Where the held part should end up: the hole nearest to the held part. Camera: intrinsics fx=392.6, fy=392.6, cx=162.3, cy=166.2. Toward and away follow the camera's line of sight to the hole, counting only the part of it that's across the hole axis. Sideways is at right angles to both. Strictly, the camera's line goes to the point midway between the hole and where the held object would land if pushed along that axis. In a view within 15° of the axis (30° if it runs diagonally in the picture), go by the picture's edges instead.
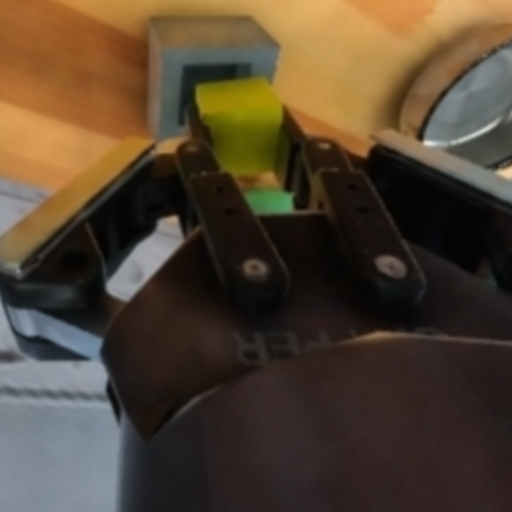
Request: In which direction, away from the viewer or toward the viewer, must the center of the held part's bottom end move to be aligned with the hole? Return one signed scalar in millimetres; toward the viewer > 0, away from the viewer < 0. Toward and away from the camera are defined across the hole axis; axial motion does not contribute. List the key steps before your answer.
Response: Leading end at (231, 111), hole at (213, 96)
Gap along the axis ≈ 7.6 mm
Pushed straight in, it lands at (226, 102)
Its miss has a component of 12.2 px away from the viewer
Scale that way ≈ 1.87 px/mm
Offset = 12.2 / 1.87 = 6.5 mm
Answer: 6.5
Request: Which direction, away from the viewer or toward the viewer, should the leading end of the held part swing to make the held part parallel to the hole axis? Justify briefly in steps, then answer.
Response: Leading end at (231, 111)
20 mm back along its center line: (238, 132)
If it were straight, that would be at (245, 136)
The difference has a component of 5.6 px toward the viewer
At about 1.96 px/mm, that's 5.6 / 1.96 = 2.9 mm
Its back end leans asin(2.9 / 20) = 8° that way, so its leading end points away from the viewer
Answer: toward
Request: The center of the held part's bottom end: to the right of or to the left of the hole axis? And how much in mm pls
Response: 3.7 mm right
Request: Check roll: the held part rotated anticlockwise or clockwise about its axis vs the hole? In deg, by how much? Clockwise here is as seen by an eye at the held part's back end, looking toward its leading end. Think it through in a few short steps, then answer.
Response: Across its leading end, its midline runs from (198, 114) to (264, 107)
Matched to the hole, that would run from (198, 110) to (264, 112)
So it's rolled about 9° anticlockwise
Answer: 9° anticlockwise
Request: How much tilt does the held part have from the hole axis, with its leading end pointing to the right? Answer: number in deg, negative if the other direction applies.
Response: 4
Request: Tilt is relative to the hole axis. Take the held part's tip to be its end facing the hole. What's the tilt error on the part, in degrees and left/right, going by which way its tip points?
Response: 4° right
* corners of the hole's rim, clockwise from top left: (182, 64), (252, 63), (240, 123), (177, 126)
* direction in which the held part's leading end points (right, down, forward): [-0.01, -0.55, 0.84]
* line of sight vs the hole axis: 32°
